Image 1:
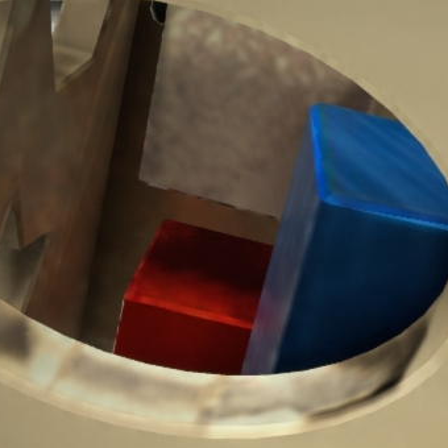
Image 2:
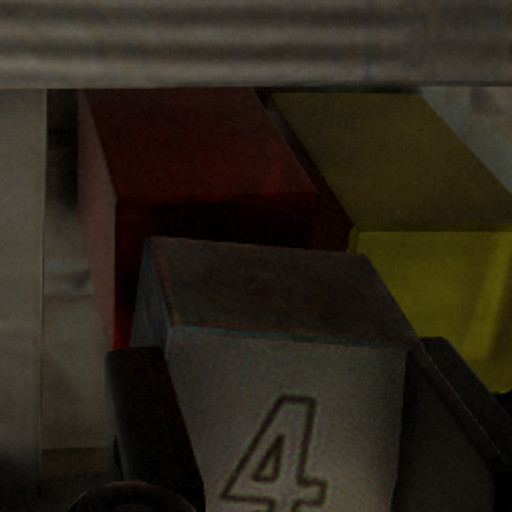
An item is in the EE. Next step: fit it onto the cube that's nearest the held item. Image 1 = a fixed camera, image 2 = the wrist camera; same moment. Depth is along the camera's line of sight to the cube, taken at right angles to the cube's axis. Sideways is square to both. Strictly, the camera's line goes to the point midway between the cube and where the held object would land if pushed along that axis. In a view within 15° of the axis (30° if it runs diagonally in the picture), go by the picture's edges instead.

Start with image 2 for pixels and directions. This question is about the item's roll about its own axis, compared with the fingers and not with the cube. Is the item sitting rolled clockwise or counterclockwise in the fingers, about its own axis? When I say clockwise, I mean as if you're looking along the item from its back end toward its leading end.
Clockwise
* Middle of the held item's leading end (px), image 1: (257, 181)
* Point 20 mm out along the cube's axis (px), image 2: (242, 358)
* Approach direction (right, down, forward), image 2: [-0.07, -0.41, 0.91]
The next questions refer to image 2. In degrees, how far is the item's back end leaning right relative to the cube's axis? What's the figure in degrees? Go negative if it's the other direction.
-0.3
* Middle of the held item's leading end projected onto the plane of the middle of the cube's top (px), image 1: (234, 273)
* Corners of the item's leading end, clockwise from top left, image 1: (135, 183), (193, 134), (358, 179), (336, 238)
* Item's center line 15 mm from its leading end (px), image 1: (278, 89)
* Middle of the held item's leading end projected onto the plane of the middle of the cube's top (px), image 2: (217, 288)
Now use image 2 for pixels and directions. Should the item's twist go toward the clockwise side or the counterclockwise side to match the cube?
counterclockwise
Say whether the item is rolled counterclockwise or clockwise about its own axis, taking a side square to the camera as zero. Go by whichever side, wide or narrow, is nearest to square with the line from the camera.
Clockwise
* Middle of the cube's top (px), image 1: (233, 273)
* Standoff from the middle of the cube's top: 16.7 mm
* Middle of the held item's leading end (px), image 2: (239, 345)
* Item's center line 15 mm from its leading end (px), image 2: (260, 399)
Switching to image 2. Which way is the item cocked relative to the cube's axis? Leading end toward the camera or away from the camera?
Away
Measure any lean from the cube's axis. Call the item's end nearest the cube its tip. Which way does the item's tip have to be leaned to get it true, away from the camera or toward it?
Toward
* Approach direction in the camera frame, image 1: [-0.28, 0.89, 0.37]
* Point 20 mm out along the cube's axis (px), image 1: (261, 161)
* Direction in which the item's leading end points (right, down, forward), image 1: [-0.25, 0.91, 0.32]
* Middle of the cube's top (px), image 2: (215, 289)
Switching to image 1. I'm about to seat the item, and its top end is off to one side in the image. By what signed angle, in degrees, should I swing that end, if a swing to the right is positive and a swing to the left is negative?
1.5°
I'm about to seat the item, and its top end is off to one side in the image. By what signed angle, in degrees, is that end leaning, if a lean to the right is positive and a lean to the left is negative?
-1.5°
